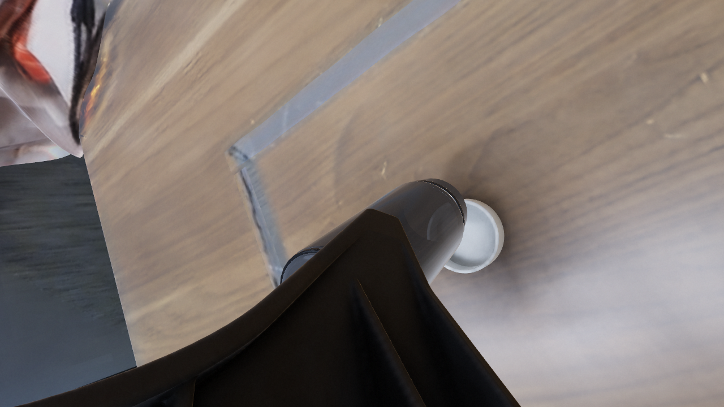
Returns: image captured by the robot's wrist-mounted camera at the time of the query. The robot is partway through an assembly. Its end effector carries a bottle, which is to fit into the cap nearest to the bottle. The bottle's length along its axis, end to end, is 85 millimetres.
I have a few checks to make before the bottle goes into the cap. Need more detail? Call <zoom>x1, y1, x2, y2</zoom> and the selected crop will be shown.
<zoom>370, 140, 550, 320</zoom>
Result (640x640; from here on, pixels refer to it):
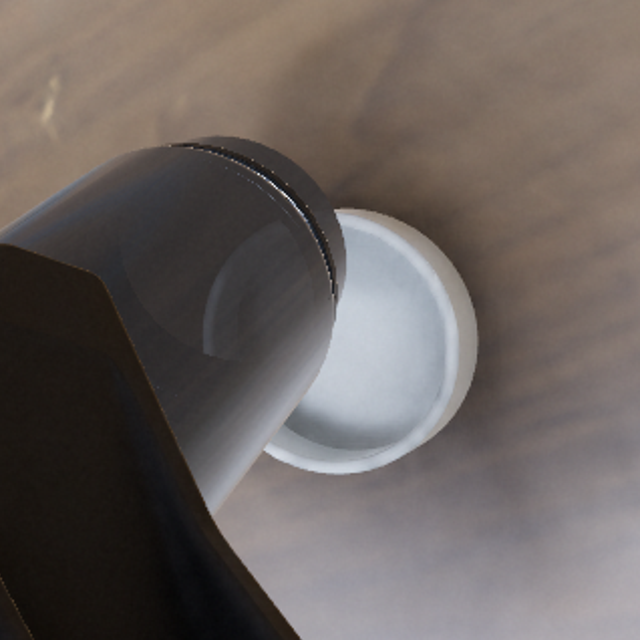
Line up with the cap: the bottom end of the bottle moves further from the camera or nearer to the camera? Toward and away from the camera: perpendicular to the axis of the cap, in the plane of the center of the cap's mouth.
Nearer
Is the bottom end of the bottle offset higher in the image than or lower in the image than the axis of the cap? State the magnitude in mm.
14 mm higher
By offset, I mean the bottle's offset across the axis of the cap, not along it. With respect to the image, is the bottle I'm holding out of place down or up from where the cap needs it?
up
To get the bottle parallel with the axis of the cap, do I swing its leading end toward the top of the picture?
No
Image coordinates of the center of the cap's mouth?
(323,342)
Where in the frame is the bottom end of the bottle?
(228,251)
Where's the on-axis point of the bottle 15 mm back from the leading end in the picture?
(184,292)
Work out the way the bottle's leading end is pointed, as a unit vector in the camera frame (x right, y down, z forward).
[0.49, -0.31, 0.81]
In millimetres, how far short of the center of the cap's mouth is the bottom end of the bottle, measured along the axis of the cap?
17 mm
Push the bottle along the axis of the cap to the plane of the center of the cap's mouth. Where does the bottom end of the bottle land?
(277,244)
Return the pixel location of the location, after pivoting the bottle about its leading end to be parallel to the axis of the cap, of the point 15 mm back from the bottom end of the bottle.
(178,257)
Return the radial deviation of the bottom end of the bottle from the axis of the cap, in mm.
15
